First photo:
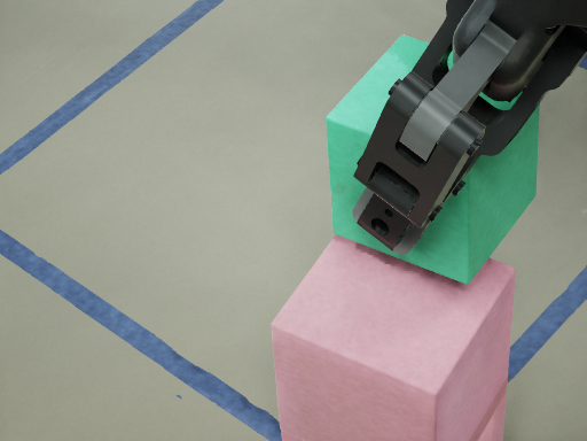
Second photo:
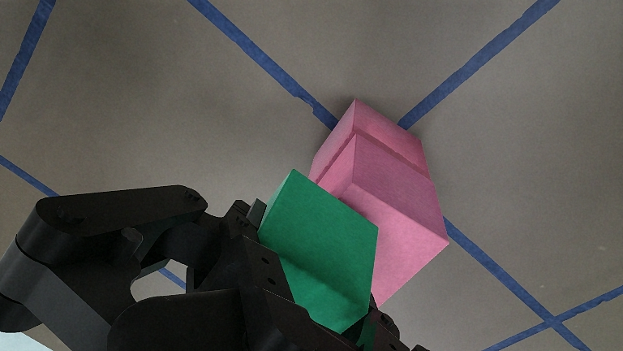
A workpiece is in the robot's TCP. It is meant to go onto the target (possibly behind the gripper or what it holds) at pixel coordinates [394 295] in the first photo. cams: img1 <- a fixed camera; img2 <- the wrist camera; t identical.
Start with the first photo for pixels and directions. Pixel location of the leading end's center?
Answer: (435, 214)
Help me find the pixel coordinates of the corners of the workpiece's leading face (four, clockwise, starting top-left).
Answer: (405, 149), (537, 195), (468, 286), (332, 234)
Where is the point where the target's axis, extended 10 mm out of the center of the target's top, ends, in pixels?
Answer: (394, 274)
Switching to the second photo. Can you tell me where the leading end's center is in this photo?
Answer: (307, 230)
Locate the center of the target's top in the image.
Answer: (365, 252)
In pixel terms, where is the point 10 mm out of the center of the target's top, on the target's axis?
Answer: (365, 266)
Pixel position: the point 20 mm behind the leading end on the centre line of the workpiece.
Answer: (297, 258)
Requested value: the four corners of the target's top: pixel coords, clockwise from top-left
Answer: (351, 182), (451, 243), (377, 310), (287, 260)
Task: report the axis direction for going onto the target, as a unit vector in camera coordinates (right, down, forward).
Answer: [0.14, -0.49, 0.86]
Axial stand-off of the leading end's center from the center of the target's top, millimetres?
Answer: 5.4 mm
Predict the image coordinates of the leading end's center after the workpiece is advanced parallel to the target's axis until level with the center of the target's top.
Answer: (309, 223)
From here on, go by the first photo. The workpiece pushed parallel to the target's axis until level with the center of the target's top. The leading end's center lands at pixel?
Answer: (435, 225)
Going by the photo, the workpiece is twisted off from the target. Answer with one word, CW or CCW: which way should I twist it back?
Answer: CCW
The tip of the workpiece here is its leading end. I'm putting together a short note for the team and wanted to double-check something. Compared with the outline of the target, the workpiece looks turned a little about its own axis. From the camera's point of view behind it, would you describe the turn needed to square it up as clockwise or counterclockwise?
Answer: Counterclockwise
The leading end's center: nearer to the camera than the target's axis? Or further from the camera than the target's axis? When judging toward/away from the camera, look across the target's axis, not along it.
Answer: further
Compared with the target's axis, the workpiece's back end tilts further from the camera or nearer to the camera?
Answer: further
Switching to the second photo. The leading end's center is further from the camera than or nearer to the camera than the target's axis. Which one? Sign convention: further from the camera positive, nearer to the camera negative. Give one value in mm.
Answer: -13.4
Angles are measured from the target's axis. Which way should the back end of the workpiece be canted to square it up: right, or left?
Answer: It should be canted right.
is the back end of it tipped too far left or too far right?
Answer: left
